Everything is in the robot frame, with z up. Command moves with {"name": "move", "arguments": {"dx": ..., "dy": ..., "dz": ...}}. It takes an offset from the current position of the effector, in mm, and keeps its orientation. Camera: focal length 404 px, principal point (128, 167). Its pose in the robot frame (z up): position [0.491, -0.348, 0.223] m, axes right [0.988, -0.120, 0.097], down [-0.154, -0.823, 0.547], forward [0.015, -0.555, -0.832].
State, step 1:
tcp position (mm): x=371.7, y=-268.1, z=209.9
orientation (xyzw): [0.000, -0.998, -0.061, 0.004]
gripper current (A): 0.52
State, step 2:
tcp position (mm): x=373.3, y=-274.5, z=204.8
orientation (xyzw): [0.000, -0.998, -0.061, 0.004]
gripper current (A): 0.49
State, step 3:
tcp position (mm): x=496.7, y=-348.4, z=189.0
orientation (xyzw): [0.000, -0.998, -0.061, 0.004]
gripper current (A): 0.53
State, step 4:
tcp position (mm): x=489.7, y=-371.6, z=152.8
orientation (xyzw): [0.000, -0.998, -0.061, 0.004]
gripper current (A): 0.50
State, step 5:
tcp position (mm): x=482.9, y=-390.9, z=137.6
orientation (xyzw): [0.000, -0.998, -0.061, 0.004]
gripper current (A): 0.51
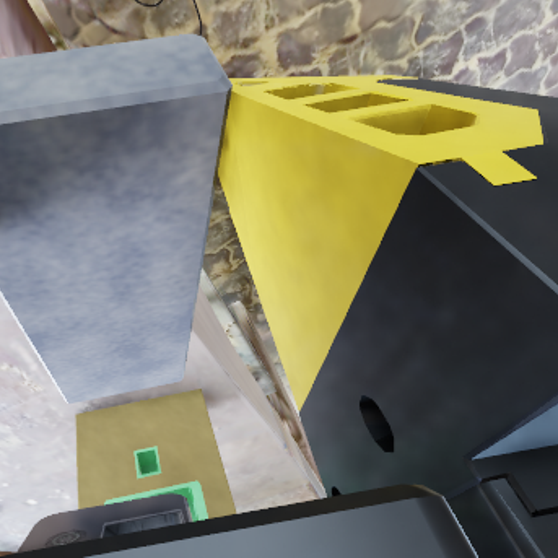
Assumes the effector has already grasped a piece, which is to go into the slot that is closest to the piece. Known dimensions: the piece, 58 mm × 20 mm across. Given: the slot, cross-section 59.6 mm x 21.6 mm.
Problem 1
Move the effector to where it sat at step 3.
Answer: {"name": "move", "arguments": {"dx": 13.8, "dy": 42.5, "dz": 51.4}}
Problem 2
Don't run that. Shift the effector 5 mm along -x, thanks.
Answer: {"name": "move", "arguments": {"dx": -5.0, "dy": 0.0, "dz": 0.0}}
